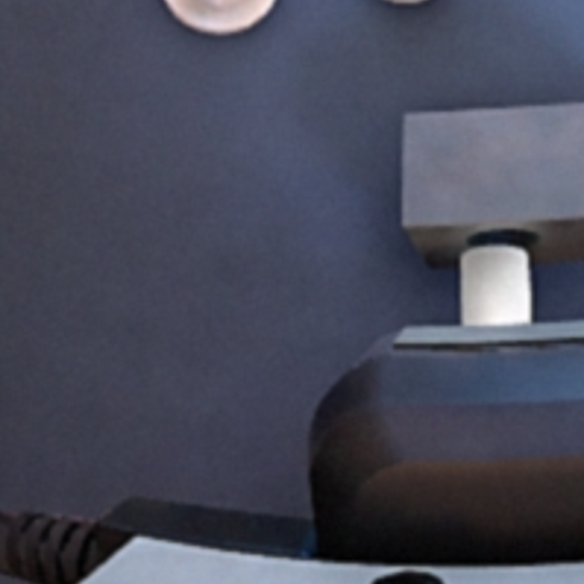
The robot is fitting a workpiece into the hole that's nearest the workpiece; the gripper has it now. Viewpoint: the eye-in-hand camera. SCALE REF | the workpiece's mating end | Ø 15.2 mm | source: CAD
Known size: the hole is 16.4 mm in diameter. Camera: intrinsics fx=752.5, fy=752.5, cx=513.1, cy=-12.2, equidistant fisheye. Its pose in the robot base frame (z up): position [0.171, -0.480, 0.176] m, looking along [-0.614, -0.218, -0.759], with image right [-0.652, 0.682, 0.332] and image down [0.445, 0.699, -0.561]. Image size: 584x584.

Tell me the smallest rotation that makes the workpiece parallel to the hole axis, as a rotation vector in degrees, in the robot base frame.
[0, 0, 0]
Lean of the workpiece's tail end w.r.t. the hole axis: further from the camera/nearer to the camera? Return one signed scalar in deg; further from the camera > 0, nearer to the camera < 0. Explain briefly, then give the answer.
If it were straight, the workpiece would be seen about 75° from end-on
It's seen about 75° from end-on
Its tail end leans 75 - 75 = 0°
Answer: 0
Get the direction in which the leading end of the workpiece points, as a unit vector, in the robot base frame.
[-0.69, -0.73, 0.00]
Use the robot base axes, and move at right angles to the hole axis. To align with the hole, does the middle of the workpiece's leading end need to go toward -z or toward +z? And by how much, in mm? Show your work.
Move to the right ≈ 2.2 mm, along [-0.69, 0.65, 0.33]
Move further from the camera ≈ -5.0 mm, along [-0.24, 0.22, -0.95]
z: 2.2 × 0.33 + -5.0 × -0.95 = 5.5 mm
Answer: +z, 5.5 mm
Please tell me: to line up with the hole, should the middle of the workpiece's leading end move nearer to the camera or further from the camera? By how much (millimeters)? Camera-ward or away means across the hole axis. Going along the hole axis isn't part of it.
Hard to tell from this view: somewhere between 13.0 mm nearer and 3.0 mm nearer. I'd look again from closer, or from another side.
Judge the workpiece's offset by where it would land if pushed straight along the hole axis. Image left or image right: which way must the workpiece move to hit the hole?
Image right
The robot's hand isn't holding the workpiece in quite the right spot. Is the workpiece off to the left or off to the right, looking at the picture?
It's off to the left.
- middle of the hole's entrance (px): [503, 239]
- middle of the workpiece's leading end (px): [494, 253]
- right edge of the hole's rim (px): [540, 238]
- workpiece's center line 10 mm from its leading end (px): [495, 295]
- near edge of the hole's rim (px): [503, 228]
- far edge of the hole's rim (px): [503, 249]
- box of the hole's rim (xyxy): [466, 229, 540, 249]
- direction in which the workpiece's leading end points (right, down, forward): [-0.04, -0.82, 0.58]
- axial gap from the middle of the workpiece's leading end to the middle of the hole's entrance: 1.7 mm
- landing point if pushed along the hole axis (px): [493, 246]
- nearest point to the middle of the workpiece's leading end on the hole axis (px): [503, 247]
